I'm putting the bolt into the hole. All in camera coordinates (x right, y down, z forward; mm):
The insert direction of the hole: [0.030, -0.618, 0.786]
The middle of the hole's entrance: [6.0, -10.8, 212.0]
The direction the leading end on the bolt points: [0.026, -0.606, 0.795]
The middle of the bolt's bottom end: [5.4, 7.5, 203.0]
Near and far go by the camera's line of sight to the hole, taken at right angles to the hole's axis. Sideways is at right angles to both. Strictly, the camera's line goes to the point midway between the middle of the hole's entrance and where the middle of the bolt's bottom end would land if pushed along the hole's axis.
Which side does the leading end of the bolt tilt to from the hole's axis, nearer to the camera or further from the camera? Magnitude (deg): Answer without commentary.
1 degree further
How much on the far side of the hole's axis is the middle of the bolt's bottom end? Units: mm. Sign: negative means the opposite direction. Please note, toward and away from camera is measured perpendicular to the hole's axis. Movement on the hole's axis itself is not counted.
+8.8
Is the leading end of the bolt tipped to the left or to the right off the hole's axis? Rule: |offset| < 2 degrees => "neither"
neither
